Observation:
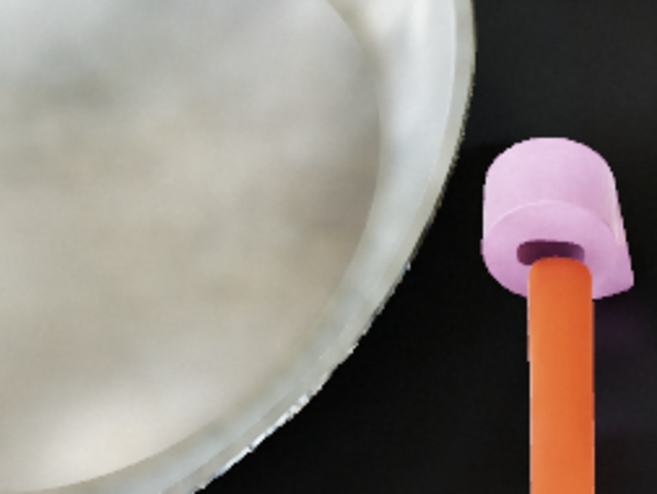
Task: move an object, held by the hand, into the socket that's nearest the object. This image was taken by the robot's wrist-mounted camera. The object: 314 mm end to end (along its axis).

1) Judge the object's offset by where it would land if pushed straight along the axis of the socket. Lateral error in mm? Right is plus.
2.2 mm

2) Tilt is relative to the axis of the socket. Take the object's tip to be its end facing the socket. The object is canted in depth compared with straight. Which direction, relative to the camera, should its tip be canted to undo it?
Away from the camera
